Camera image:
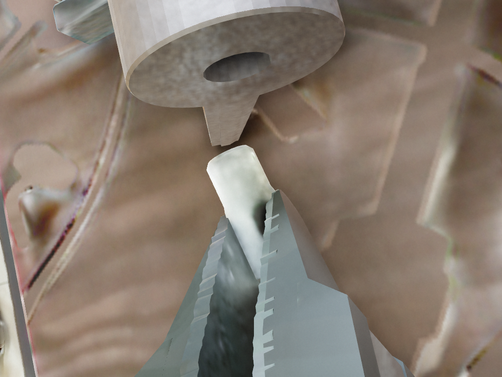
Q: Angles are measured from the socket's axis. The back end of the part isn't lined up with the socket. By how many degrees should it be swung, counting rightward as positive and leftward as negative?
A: -11°

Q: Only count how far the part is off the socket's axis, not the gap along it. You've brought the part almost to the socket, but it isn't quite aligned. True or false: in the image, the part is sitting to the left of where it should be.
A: True

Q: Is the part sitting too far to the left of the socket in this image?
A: Yes

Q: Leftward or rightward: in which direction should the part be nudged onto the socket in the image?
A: Rightward

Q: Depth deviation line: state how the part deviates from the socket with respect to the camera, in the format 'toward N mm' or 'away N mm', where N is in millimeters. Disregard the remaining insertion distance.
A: away 8.8 mm

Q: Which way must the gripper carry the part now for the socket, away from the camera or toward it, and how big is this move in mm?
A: Toward the camera, 8.8 mm.
